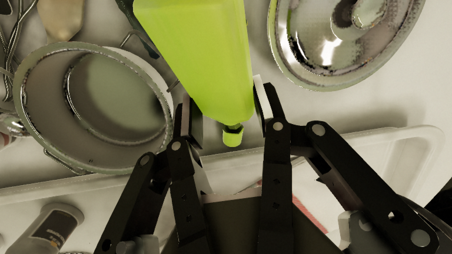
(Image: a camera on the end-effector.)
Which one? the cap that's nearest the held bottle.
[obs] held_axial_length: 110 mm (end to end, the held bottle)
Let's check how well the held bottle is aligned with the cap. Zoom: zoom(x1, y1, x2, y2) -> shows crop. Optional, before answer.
zoom(190, 50, 290, 150)
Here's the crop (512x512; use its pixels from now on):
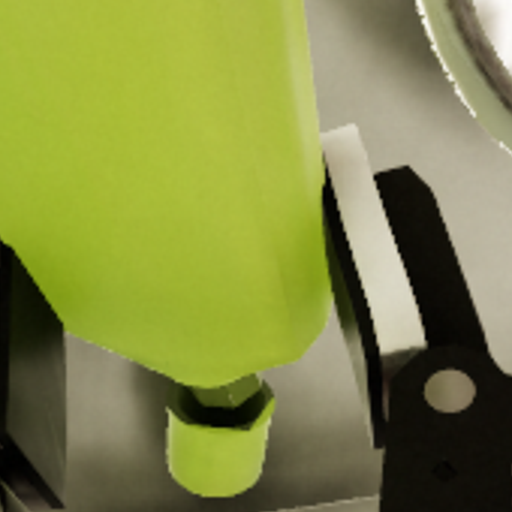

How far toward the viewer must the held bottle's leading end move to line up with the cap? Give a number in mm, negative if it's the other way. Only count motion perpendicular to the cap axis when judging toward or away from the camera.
+0.3

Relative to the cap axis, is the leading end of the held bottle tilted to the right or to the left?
right

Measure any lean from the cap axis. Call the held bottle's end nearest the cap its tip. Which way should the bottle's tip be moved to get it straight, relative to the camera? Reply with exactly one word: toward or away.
toward
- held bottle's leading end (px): (225, 371)
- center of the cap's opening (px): (220, 398)
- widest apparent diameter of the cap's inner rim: 90 px
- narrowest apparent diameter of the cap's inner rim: 57 px
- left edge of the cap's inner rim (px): (175, 393)
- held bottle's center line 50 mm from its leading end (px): (158, 201)
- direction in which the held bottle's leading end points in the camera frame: [0.21, 0.41, 0.89]
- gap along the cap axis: 6.0 mm
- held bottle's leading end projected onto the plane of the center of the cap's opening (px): (222, 397)
